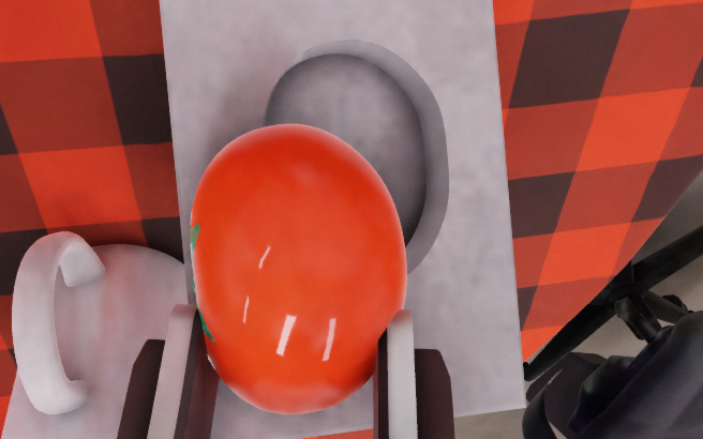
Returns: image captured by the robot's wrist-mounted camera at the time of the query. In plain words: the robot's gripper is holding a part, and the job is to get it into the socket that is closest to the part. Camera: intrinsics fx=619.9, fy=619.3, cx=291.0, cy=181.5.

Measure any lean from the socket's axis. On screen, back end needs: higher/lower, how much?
Higher, 8.6°

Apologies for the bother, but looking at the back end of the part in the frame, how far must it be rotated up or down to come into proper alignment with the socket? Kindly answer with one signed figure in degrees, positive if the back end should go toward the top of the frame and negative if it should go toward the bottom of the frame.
+8.6°

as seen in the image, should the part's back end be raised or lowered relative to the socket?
it should be raised.

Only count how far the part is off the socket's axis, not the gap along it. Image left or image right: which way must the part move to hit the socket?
Image right

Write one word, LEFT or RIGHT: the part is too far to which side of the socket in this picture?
LEFT

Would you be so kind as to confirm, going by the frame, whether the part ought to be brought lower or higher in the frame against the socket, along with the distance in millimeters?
Higher, 21.1 mm

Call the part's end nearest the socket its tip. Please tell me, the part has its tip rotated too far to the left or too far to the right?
Too far to the right.
